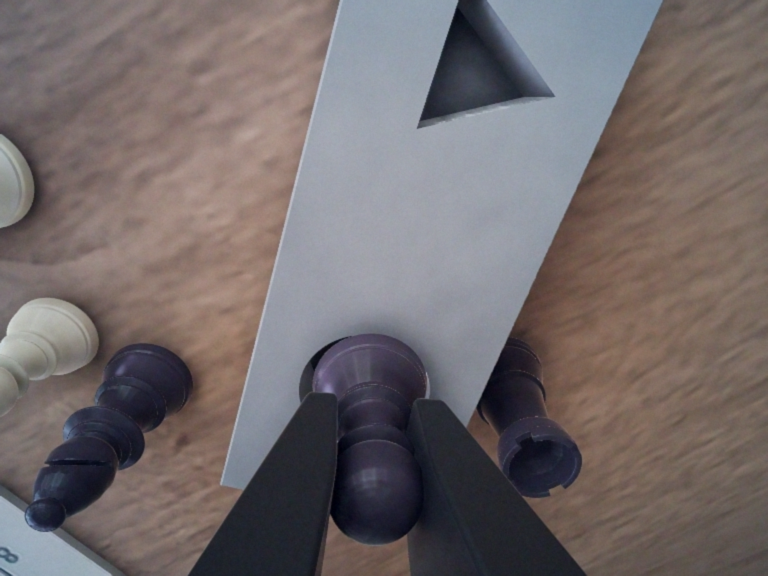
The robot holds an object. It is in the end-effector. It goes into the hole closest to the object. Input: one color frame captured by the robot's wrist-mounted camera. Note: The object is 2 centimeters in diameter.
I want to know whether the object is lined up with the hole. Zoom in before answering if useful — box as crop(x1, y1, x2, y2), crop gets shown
crop(180, 136, 620, 576)
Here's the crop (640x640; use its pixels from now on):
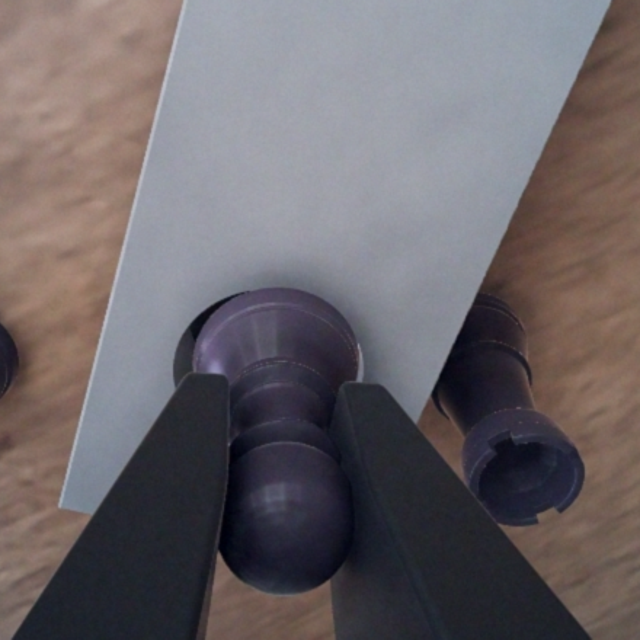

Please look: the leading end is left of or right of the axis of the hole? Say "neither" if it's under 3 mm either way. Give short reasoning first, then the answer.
Leading end at (276, 362), hole at (268, 373)
Gap along the axis ≈ 3.1 mm
Pushed straight in, it lands at (276, 348)
Its miss has a component of 7.9 px right
Scale that way ≈ 7.93 px/mm
Offset = 7.9 / 7.93 = 1.0 mm
Answer: neither

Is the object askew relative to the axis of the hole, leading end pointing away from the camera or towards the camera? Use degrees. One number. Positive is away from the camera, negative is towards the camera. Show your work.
If it were straight, the object would be seen about 33° from end-on
It's seen about 30° from end-on
Its rear end leans 33 - 30 = 3° towards the camera, so its leading end points away from the camera
Answer: 3

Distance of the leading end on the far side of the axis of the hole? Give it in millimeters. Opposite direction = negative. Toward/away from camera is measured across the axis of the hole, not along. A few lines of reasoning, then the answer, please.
Leading end at (276, 362), hole at (268, 373)
Gap along the axis ≈ 3.1 mm
Pushed straight in, it lands at (276, 348)
Its miss has a component of 25.9 px towards the camera
Scale that way ≈ 6.77 px/mm
Offset = 25.9 / 6.77 = 3.8 mm
Answer: -3.8

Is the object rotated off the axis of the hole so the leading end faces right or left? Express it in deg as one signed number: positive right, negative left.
-1

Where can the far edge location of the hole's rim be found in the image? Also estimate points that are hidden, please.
(268, 450)

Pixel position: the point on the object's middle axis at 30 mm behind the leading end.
(286, 555)

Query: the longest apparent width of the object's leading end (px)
166 px

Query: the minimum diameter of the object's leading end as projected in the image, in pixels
145 px

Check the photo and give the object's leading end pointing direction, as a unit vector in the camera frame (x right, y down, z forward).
[-0.05, -0.32, 0.94]

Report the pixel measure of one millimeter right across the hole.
7.9

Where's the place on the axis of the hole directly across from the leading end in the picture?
(268, 388)

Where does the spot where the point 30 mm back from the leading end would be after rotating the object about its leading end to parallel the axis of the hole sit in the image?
(277, 569)
